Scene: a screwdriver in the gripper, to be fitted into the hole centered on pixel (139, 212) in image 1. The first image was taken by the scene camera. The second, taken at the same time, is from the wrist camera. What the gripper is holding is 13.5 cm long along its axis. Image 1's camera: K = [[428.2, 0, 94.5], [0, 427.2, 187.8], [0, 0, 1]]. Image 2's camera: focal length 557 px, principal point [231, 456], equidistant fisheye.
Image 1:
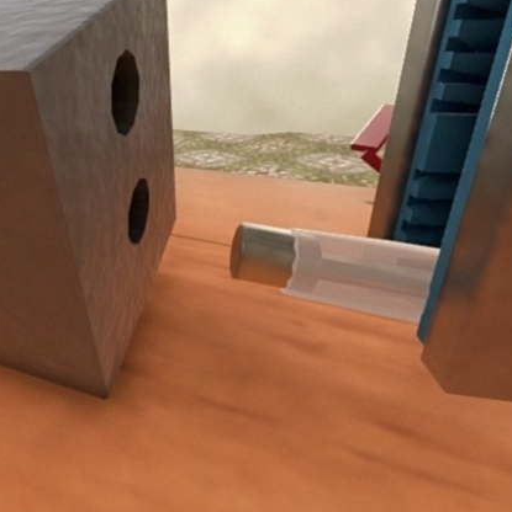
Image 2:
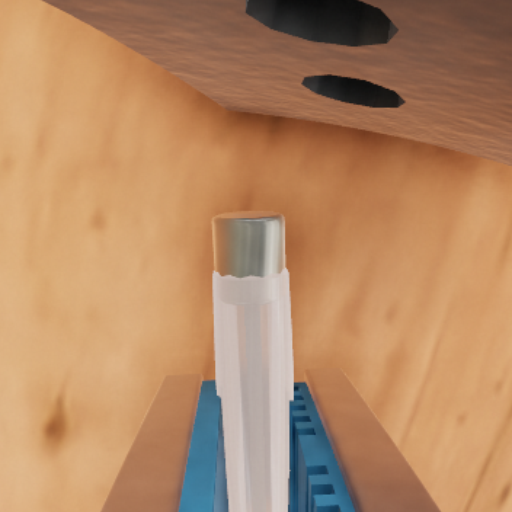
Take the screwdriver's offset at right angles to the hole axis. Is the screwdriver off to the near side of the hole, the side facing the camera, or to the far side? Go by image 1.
near
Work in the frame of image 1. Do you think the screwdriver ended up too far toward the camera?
Yes
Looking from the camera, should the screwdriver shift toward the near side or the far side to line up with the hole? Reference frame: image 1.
Far side
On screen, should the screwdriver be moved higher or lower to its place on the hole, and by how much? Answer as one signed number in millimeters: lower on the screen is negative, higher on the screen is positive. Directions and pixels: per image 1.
+4 mm
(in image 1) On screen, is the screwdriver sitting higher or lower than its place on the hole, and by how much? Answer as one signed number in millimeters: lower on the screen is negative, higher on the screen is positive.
-4 mm
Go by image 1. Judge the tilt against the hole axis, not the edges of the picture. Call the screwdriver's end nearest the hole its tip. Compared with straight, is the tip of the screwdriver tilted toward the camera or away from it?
The tip is tilted 14.5° toward the camera.
